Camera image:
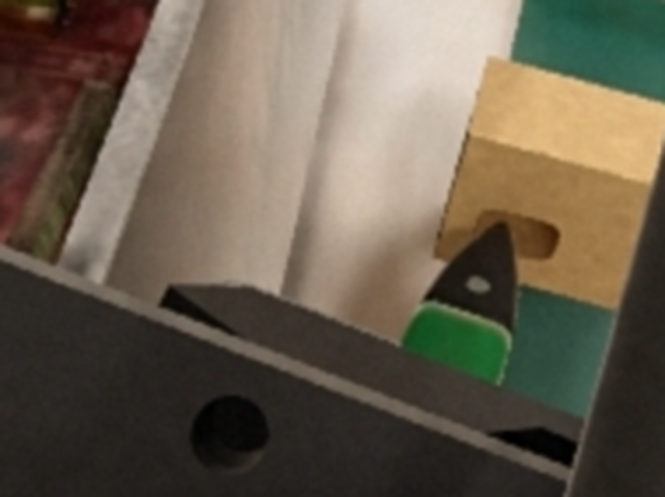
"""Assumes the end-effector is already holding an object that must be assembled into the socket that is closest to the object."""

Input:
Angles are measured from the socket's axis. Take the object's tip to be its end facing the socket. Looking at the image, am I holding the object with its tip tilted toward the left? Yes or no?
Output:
No
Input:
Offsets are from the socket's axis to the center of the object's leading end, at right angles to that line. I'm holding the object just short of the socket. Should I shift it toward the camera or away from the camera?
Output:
I should shift it away from the camera.
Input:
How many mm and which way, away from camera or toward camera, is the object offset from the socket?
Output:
7.9 mm toward the camera.
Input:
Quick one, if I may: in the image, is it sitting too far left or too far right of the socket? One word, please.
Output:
left
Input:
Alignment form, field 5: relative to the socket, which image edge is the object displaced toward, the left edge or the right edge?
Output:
Left edge
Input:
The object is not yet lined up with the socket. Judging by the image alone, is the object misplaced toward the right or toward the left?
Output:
Toward the left
